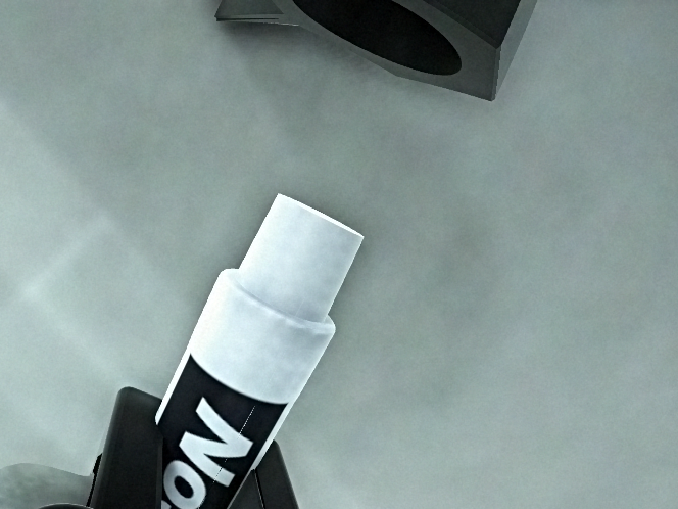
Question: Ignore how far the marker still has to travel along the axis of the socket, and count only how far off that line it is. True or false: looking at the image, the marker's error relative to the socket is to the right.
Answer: True
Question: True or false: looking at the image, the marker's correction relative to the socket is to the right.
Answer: False
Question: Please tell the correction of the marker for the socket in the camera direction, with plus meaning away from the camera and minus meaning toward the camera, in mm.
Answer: -3.4 mm
